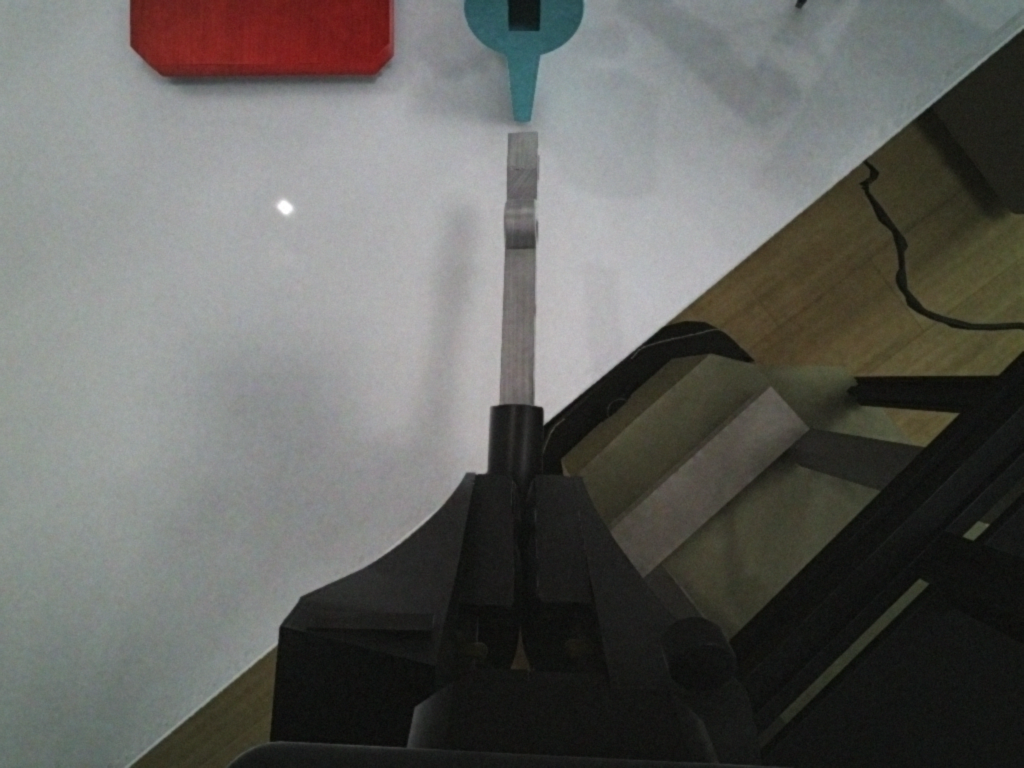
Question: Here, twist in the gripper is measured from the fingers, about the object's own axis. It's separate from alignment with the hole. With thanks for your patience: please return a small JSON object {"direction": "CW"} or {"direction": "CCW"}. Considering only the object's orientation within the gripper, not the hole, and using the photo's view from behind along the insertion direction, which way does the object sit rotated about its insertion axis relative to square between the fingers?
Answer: {"direction": "CCW"}

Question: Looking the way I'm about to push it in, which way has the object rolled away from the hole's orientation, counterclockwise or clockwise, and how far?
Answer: Counterclockwise, 6°.

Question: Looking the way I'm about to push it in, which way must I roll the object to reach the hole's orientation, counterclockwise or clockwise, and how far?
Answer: Clockwise, 6°.

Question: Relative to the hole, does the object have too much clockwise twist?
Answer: No.

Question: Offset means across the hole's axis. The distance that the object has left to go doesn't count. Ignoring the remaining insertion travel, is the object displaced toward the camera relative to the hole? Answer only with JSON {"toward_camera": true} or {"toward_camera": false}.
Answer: {"toward_camera": false}

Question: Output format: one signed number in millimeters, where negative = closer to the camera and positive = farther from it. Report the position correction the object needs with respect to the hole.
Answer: -5.7

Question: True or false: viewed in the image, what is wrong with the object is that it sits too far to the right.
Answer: True

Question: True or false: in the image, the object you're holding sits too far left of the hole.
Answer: False

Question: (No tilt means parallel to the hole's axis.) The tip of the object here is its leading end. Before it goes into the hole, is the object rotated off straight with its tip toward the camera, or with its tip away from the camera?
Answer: It's rotated with its tip away from the camera.

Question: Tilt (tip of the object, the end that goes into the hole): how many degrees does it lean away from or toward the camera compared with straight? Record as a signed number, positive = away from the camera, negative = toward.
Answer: 13°
